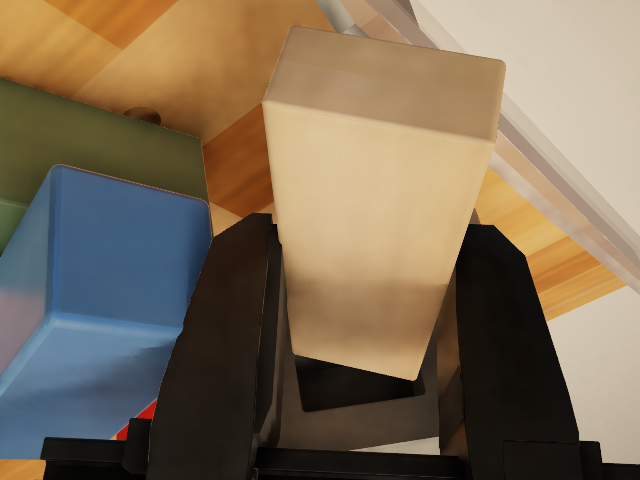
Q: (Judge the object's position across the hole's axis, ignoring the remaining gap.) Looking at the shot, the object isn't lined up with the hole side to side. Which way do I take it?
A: Right
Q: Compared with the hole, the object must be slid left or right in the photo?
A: Right
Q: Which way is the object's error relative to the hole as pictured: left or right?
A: Left
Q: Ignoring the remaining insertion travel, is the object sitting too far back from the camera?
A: Yes.
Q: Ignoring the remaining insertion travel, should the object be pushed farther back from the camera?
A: No.
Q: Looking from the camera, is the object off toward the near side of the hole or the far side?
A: Far side
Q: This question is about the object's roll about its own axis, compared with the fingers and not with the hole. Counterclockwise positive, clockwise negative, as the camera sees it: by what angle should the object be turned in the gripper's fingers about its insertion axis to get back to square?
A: 11°
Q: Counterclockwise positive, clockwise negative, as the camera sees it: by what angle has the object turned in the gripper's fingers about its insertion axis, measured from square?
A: -11°
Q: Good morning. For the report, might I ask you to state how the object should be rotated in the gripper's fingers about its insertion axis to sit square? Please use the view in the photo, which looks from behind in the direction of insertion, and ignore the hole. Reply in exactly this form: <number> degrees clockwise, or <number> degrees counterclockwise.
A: 11 degrees counterclockwise
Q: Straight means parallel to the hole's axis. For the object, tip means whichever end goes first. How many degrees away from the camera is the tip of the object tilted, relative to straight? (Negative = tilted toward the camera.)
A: 2°
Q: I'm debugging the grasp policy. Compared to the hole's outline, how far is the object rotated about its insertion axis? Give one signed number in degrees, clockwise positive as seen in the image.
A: 23°
